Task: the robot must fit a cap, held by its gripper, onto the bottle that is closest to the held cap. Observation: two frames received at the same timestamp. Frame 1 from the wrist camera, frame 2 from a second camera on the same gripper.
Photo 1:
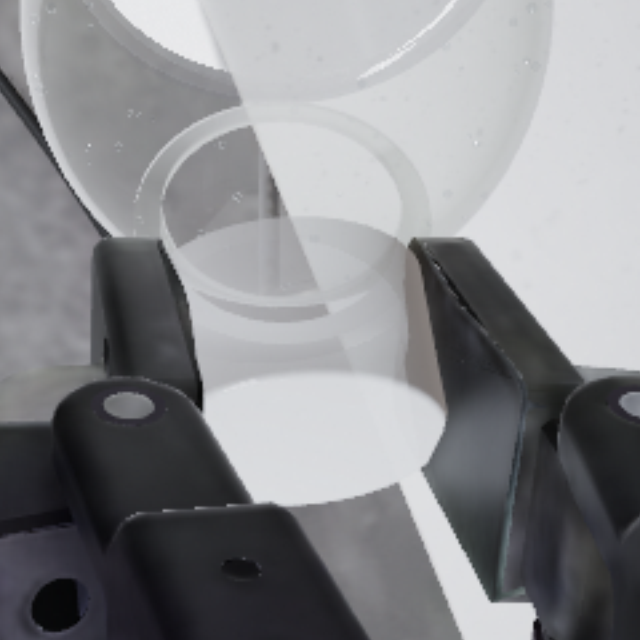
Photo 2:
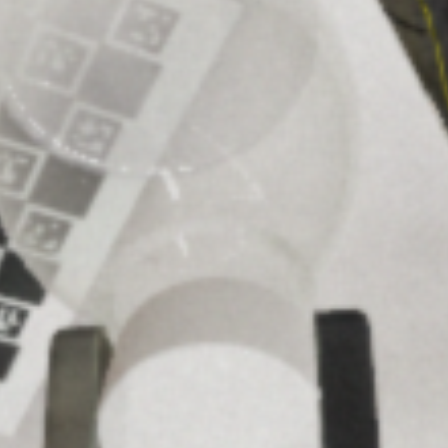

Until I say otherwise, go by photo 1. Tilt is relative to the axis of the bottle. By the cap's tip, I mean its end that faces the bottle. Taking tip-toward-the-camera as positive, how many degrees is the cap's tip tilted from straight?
19 degrees

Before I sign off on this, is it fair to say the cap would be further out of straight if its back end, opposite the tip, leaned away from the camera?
Yes

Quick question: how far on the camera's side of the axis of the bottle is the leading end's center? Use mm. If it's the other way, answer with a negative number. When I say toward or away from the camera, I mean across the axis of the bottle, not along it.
0.5

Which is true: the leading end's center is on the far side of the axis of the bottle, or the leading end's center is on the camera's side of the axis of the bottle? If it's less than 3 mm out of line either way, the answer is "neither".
neither
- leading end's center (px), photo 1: (280, 294)
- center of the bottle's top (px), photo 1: (280, 235)
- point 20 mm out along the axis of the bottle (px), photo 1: (280, 353)
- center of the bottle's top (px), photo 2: (207, 315)
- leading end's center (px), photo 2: (219, 375)
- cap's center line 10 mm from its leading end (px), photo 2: (216, 415)
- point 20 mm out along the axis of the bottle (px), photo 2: (227, 423)
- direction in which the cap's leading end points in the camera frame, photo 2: [0.07, -0.51, 0.86]
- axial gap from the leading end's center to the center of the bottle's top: 11.2 mm
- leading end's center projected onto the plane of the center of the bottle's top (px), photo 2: (208, 318)
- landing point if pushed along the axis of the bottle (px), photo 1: (280, 231)
